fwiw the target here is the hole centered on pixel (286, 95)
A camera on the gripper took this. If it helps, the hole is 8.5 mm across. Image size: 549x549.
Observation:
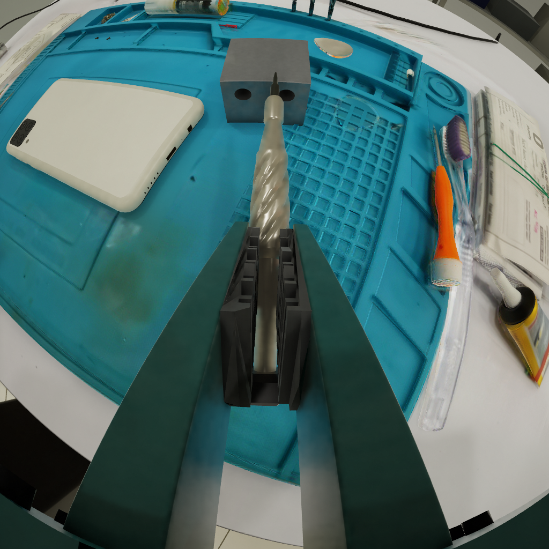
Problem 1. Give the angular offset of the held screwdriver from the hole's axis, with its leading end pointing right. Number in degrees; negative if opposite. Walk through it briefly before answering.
Leading end at [275, 72]
50 mm back along its center line: [271, 165]
If it were straight, that would be at [271, 161]
The difference has a component of 0.6 px right
At about 2.88 px/mm, that's 0.6 / 2.88 = 0.2 mm
Its back end leans asin(0.2 / 50) = 0° that way
Final answer: 0
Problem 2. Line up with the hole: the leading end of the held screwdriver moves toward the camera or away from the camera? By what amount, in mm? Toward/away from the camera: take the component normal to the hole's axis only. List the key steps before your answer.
Leading end at [275, 72], hole at [286, 95]
Gap along the axis ≈ 3.0 mm
Pushed straight in, it lands at [275, 69]
Its miss has a component of 26.2 px toward the camera
Scale that way ≈ 1.51 px/mm
Offset = 26.2 / 1.51 = 17.4 mm
Final answer: 17.4 mm away
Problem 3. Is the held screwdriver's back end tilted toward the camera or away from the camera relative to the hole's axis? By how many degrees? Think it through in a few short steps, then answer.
If it were straight, the held screwdriver would be seen about 38° from end-on
It's seen about 41° from end-on
Its back end leans 41 - 38 = 3° away from the camera, so its leading end points toward the camera
Final answer: 3 deg away
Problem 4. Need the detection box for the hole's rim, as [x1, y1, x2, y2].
[277, 89, 294, 101]
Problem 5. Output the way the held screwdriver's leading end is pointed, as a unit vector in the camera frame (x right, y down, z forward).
[0.03, -0.99, 0.11]
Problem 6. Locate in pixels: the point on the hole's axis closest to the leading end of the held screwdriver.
[286, 99]
